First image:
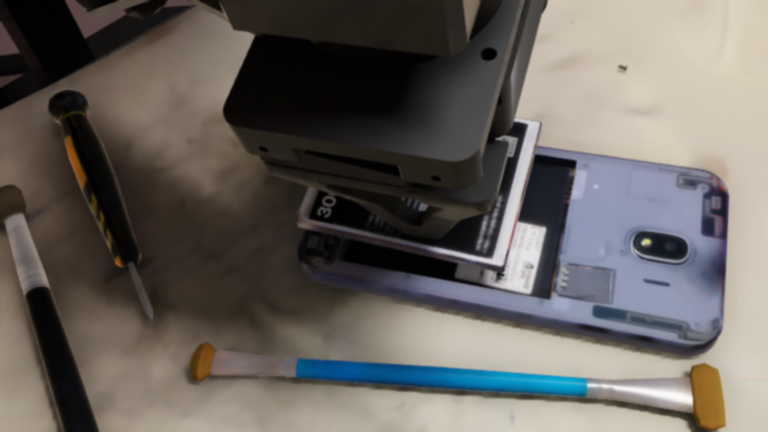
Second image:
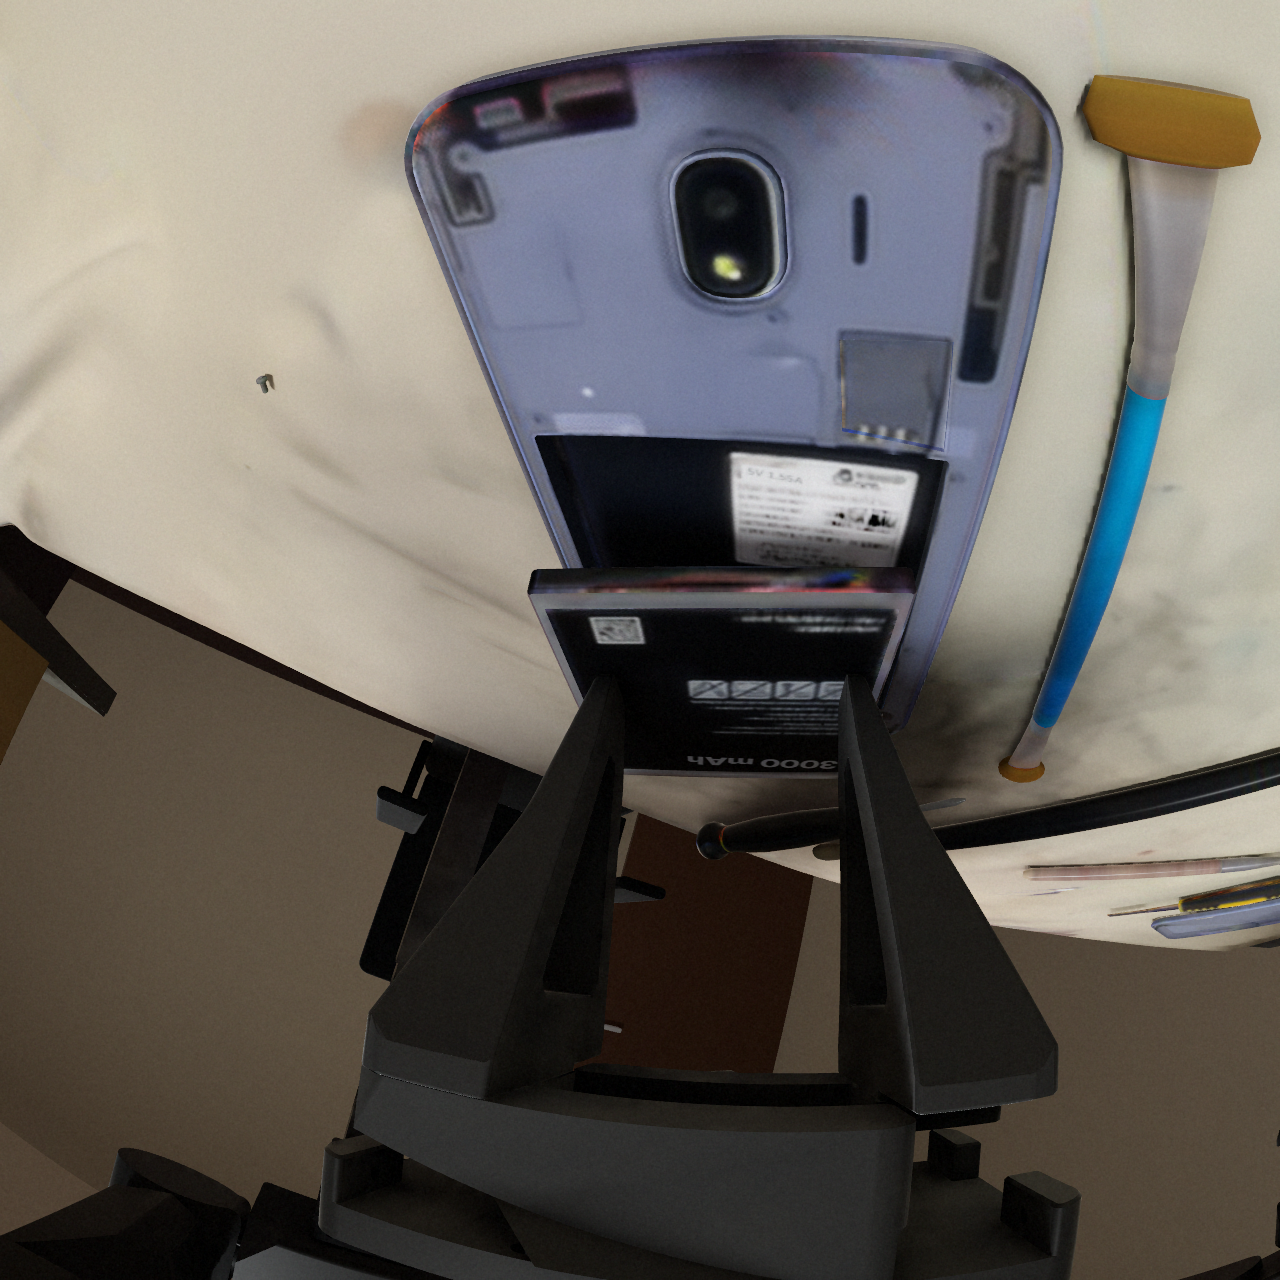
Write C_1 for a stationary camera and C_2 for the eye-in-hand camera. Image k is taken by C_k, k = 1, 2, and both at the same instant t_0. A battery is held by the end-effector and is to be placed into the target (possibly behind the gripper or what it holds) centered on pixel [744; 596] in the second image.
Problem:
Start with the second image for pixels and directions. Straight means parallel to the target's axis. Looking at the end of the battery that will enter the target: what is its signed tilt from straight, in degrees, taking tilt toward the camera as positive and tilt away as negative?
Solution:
-2°
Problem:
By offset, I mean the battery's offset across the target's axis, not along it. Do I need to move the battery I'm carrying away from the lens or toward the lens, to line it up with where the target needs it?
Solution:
I need to move it toward the lens.
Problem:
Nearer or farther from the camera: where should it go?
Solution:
nearer
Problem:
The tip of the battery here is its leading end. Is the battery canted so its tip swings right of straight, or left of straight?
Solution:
Left
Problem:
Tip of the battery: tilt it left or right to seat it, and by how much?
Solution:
Right by 9°
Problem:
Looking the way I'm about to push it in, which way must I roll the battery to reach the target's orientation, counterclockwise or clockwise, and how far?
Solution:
Counterclockwise, 2°.
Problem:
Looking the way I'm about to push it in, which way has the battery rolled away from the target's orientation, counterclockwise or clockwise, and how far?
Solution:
Clockwise, 2°.
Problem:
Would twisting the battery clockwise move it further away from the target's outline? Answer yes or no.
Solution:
Yes
